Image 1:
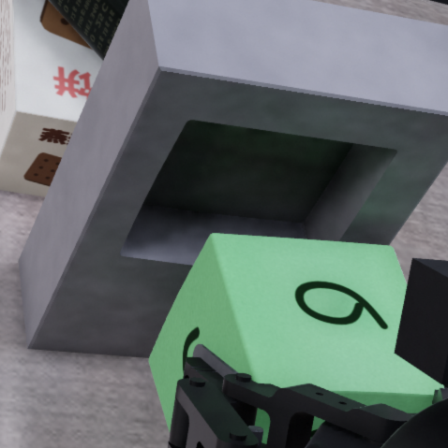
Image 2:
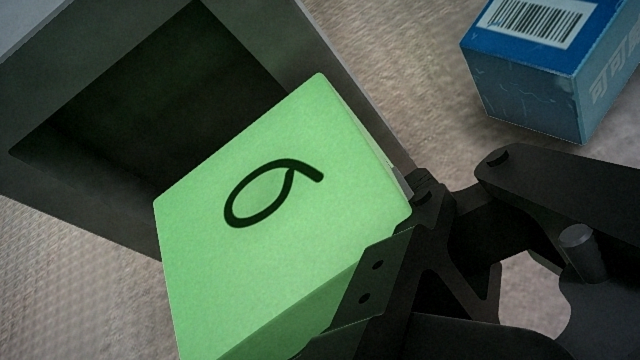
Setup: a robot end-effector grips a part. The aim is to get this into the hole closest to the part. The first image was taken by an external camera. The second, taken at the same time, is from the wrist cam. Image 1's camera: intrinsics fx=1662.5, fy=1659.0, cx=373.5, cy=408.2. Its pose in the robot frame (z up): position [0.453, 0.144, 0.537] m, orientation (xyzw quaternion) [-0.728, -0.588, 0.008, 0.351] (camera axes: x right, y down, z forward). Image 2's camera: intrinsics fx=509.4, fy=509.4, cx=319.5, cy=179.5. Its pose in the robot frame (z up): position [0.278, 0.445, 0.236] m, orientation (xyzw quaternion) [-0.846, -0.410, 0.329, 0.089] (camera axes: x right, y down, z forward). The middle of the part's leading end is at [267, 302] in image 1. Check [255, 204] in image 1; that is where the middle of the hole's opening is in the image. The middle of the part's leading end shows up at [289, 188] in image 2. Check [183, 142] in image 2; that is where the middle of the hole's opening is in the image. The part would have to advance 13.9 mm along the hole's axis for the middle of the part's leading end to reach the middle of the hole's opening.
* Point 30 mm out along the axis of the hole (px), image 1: [269, 276]
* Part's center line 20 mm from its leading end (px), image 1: [281, 345]
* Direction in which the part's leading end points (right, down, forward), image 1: [-0.27, -0.79, 0.55]
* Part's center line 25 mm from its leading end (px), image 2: [310, 237]
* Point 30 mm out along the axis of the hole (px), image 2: [201, 208]
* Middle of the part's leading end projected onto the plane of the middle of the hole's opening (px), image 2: [278, 162]
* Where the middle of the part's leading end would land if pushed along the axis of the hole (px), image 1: [261, 270]
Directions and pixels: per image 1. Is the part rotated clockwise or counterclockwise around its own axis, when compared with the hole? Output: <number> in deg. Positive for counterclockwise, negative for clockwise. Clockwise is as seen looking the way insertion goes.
-1
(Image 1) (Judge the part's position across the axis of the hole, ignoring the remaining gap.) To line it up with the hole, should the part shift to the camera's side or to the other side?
the camera's side
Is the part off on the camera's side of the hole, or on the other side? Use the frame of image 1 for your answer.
the other side
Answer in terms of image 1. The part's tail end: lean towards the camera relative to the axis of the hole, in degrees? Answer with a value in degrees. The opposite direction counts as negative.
4
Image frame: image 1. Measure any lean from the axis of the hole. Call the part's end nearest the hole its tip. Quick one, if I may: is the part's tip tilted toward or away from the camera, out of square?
Away
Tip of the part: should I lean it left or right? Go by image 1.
Right.
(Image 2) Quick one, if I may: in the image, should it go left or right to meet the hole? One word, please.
left
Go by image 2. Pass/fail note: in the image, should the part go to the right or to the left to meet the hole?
To the left
